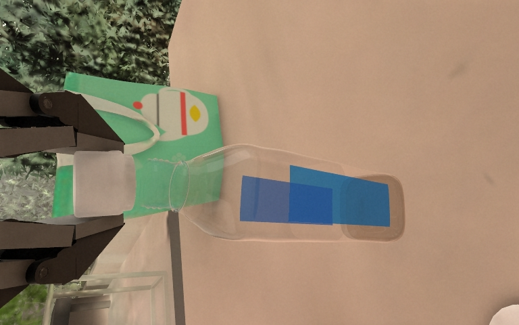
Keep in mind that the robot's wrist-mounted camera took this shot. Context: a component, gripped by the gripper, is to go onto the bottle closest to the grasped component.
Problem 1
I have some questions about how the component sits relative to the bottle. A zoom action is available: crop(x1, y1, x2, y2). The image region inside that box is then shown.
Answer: crop(60, 120, 180, 240)
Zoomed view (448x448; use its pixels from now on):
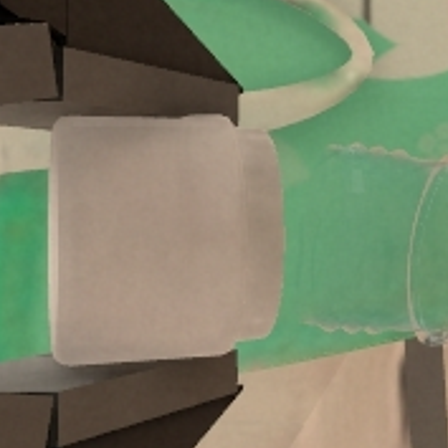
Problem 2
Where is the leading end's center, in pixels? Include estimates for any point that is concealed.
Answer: [262, 232]
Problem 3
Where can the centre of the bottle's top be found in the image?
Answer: [332, 235]
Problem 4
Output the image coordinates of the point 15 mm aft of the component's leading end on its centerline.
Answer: [139, 237]
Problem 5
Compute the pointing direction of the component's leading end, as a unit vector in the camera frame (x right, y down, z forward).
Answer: [0.82, 0.00, 0.57]
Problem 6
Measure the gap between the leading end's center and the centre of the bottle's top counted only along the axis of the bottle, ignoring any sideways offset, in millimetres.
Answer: 8.6
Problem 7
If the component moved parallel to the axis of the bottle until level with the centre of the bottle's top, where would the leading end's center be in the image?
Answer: [326, 240]
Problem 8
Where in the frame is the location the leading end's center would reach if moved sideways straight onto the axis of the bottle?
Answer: [267, 227]
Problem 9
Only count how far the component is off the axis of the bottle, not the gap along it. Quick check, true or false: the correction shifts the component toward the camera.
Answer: True
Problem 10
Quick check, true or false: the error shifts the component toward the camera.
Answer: False
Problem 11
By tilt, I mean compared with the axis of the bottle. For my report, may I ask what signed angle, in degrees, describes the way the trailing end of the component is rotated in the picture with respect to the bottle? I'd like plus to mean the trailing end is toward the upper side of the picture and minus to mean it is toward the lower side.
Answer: -9°
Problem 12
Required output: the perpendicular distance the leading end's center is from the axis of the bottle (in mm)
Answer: 2.8
